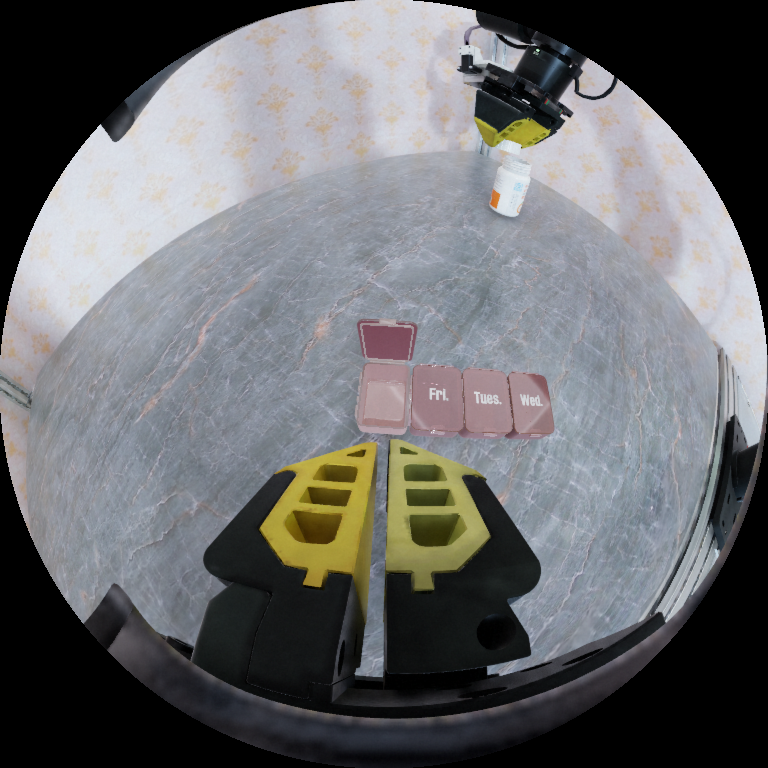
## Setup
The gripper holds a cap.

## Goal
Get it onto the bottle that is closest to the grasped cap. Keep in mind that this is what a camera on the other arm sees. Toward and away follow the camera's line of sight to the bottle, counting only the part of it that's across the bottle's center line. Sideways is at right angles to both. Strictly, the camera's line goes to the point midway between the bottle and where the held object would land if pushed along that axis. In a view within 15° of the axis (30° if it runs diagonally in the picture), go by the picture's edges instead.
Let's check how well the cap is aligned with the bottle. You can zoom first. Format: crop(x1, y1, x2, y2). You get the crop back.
crop(460, 100, 560, 200)
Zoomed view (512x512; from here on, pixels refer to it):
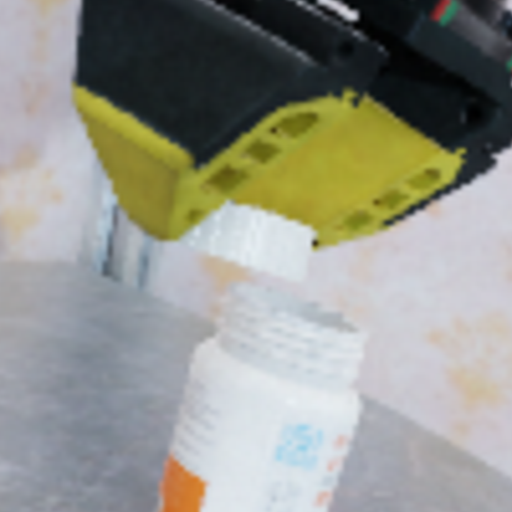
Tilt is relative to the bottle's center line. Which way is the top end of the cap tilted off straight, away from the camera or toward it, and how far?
Away from the camera, 8 degrees
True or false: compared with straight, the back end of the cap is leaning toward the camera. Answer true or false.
false
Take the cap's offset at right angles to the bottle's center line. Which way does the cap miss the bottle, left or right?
left
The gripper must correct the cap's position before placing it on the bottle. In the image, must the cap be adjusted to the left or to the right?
To the right
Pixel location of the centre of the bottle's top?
(298, 306)
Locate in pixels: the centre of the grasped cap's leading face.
(217, 254)
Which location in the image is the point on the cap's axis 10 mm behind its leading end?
(226, 218)
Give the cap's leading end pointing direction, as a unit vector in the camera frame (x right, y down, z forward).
[-0.06, 0.55, 0.83]
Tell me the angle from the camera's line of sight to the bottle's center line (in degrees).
79°
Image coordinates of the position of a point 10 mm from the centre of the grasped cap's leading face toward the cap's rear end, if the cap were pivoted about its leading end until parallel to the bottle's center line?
(225, 219)
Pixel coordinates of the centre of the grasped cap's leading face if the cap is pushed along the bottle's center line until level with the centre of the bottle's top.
(210, 284)
